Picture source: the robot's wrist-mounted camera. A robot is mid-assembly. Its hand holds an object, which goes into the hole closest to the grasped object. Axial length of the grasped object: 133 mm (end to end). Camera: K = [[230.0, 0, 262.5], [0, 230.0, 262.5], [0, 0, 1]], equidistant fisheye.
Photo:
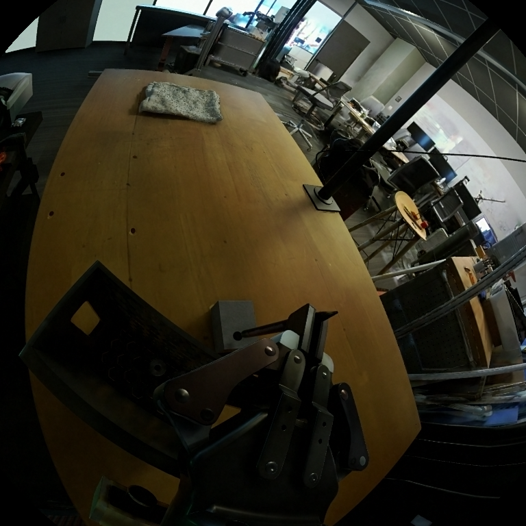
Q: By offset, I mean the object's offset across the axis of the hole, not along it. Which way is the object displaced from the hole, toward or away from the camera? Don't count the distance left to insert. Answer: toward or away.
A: away

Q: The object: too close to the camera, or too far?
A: Too far

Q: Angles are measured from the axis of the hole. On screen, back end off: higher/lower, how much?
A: Lower, 7°

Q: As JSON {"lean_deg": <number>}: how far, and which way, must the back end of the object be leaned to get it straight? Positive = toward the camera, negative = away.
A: {"lean_deg": -2}
